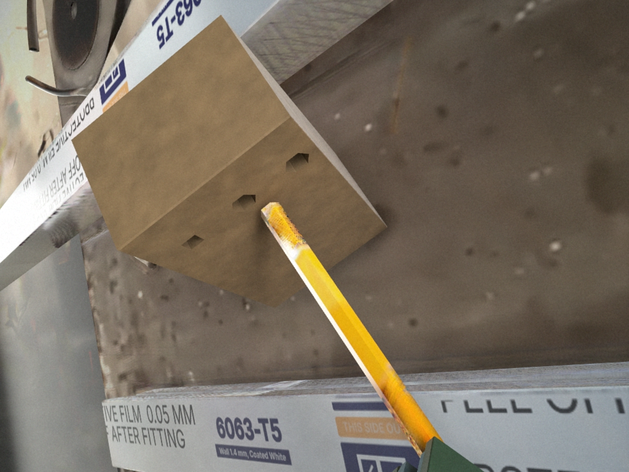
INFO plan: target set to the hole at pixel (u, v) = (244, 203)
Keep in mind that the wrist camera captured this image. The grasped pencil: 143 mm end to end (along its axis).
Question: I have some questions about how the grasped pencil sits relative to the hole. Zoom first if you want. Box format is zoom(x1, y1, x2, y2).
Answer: zoom(210, 160, 320, 270)
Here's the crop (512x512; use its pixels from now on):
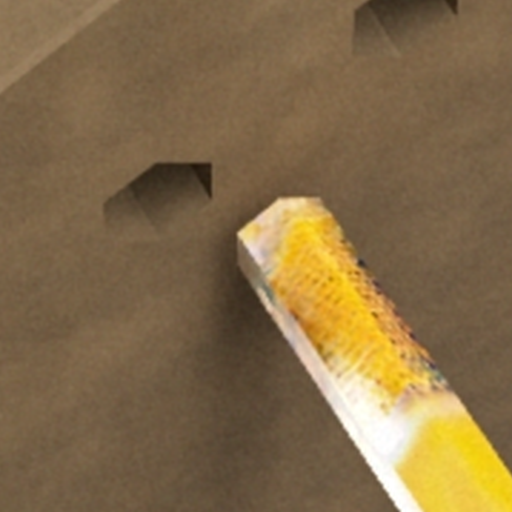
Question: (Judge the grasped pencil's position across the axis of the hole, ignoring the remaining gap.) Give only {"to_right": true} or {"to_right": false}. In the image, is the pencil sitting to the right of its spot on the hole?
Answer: {"to_right": true}
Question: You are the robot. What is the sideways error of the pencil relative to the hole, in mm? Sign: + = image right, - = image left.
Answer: +6.7 mm
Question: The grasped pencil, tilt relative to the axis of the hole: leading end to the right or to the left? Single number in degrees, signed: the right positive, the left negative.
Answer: -3
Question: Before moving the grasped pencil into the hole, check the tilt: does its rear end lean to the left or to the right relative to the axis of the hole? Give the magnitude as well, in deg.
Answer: right, 3 deg
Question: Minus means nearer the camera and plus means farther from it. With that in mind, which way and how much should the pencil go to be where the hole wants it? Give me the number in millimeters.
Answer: -6.7 mm
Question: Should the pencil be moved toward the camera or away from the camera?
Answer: toward the camera
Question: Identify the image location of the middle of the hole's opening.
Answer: (158, 202)
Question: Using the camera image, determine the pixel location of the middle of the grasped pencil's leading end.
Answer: (278, 231)
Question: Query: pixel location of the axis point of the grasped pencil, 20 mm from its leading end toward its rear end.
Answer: (410, 426)
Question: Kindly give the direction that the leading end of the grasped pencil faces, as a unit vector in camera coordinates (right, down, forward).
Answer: [-0.51, -0.73, 0.44]
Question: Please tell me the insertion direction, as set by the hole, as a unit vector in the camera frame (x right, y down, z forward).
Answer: [-0.48, -0.76, 0.43]
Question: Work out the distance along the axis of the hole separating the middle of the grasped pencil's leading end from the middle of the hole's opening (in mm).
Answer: 3.4 mm
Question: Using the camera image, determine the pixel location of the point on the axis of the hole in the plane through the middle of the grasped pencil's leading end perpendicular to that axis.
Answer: (178, 236)
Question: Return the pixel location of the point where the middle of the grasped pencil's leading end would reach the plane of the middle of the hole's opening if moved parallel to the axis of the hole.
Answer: (259, 198)
